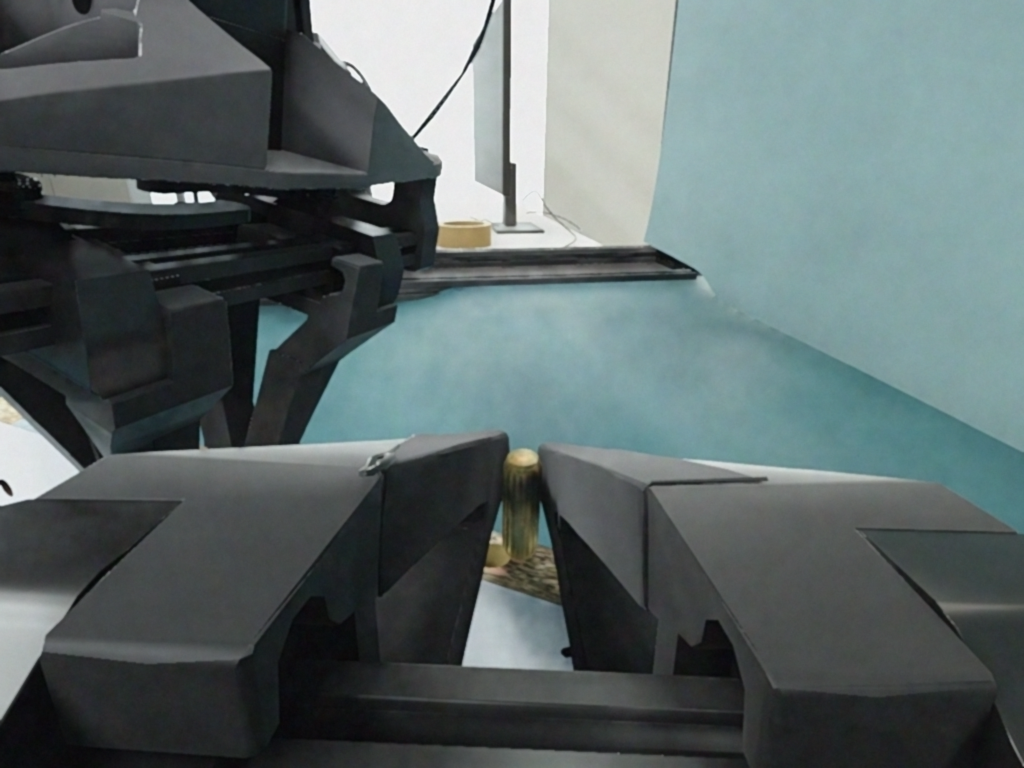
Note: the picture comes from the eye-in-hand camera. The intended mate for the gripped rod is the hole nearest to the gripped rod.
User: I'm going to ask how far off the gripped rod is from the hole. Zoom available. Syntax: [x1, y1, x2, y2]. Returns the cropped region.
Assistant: [450, 390, 670, 610]
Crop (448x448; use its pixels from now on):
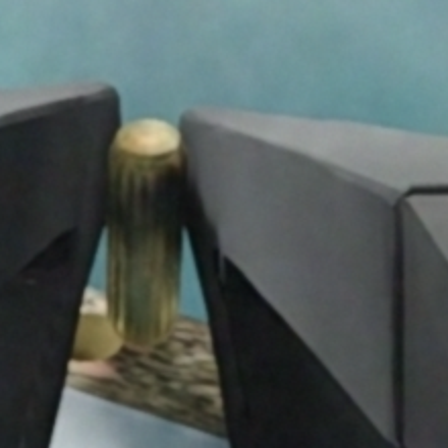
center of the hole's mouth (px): [85, 337]
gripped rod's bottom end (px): [141, 328]
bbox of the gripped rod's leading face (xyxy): [108, 304, 175, 353]
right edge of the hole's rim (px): [123, 337]
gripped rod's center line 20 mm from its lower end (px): [147, 175]
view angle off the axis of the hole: 51 degrees
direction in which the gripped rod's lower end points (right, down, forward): [-0.02, 0.89, 0.46]
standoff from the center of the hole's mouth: 1.5 mm
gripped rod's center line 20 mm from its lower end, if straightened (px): [144, 165]
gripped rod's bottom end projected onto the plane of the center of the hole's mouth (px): [141, 339]
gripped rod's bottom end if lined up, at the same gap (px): [85, 326]
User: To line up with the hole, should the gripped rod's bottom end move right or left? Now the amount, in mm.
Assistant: left, 6.0 mm
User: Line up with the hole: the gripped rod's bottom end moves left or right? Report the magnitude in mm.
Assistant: left, 6.0 mm
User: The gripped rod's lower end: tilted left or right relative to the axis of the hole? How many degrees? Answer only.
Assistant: left, 1 degree
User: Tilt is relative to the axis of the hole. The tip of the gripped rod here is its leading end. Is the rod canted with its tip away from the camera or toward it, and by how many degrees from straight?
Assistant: Tip away from the camera, 5°
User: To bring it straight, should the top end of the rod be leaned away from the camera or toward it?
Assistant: Lean it 5 degrees away from the camera.
